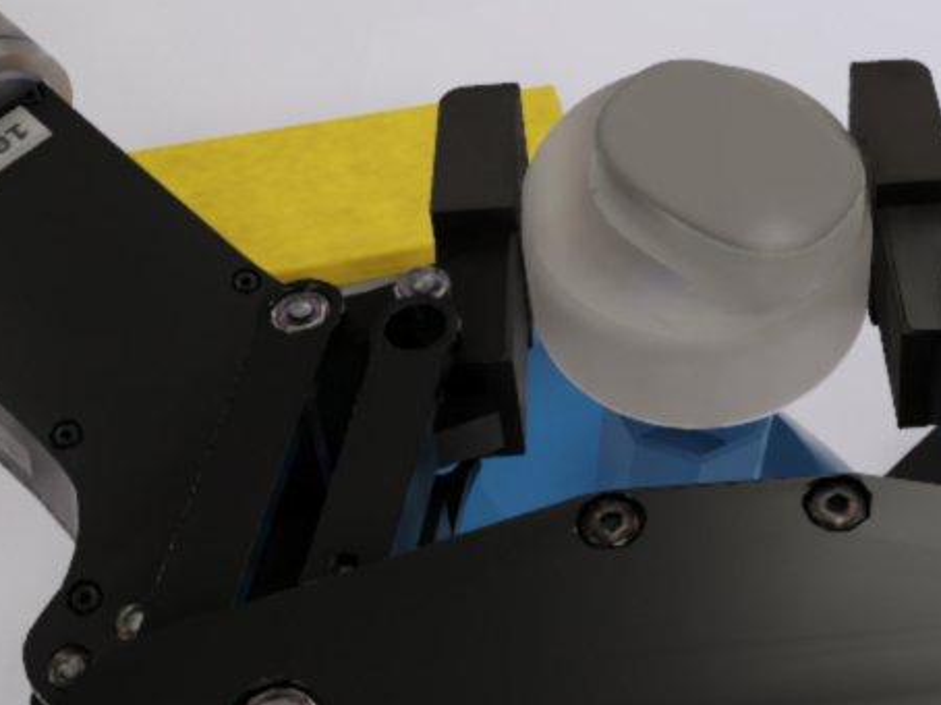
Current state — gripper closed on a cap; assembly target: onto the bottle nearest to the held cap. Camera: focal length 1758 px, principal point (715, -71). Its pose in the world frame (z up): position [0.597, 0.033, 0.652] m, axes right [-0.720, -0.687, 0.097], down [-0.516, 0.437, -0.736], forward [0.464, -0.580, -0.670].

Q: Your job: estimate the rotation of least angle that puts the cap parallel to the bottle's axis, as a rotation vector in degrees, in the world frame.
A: [6, -4, 0]
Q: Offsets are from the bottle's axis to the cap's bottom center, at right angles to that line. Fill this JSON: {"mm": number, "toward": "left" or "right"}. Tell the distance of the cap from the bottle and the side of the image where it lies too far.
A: {"mm": 0.9, "toward": "left"}
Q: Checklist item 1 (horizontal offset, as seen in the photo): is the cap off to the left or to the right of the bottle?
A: Left
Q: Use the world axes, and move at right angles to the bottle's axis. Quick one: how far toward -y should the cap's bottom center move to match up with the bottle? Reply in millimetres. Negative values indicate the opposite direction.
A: -0.6
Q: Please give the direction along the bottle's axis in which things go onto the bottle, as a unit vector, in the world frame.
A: [0.00, 0.00, -1.00]
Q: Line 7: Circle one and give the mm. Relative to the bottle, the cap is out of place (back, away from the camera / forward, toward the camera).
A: Back, away from the camera, 1.5 mm
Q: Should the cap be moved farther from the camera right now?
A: No
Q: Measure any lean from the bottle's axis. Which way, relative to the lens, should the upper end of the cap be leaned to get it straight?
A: Away from the lens
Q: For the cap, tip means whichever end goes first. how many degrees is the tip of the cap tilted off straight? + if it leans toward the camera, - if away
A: -2°
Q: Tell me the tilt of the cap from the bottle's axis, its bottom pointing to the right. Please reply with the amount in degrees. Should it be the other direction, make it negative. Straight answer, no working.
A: 6
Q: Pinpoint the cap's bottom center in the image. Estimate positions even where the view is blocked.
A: (699, 279)
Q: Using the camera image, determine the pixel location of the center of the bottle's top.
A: (692, 385)
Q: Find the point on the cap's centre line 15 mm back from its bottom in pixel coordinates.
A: (695, 184)
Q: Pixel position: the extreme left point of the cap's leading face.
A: (533, 263)
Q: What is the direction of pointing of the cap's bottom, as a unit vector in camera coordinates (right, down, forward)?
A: [0.02, 0.72, 0.69]
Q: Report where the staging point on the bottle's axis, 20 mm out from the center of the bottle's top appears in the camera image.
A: (711, 268)
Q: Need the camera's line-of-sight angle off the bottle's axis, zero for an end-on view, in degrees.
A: 33
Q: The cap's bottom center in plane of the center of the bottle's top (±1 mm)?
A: no
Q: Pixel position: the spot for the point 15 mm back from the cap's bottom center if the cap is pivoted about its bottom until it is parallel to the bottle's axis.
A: (714, 182)
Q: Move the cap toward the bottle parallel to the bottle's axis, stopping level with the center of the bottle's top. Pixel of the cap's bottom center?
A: (685, 371)
